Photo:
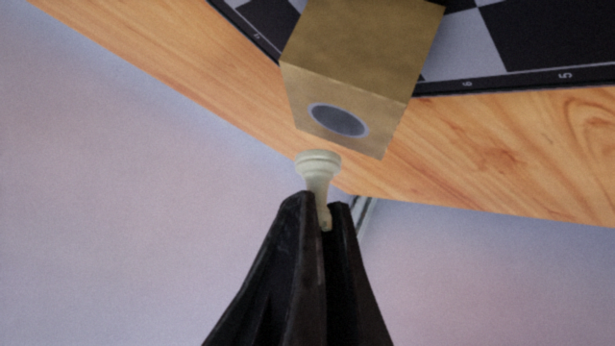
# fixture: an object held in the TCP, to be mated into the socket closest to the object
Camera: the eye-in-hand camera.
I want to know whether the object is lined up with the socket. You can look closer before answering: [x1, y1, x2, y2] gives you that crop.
[230, 60, 420, 250]
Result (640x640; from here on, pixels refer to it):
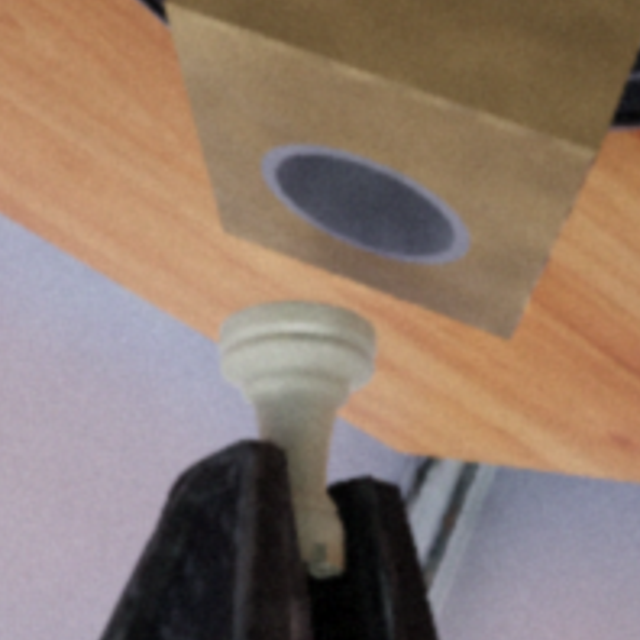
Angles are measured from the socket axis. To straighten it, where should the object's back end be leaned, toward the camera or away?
It should be leaned away from the camera.
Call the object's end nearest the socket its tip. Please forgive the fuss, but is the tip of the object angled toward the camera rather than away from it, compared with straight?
No
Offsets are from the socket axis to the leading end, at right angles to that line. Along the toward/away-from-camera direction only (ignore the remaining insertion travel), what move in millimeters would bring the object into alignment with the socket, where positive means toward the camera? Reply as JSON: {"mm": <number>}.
{"mm": 5.8}
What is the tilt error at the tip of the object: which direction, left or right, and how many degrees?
Left, 20°
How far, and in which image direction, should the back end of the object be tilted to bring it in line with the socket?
20° to the left
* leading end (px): (298, 331)
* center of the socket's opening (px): (363, 207)
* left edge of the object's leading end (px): (219, 324)
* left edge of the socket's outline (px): (275, 169)
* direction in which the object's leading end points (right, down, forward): [0.04, -0.94, 0.34]
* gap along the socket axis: 14.5 mm
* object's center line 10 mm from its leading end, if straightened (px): (263, 410)
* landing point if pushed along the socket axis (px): (346, 221)
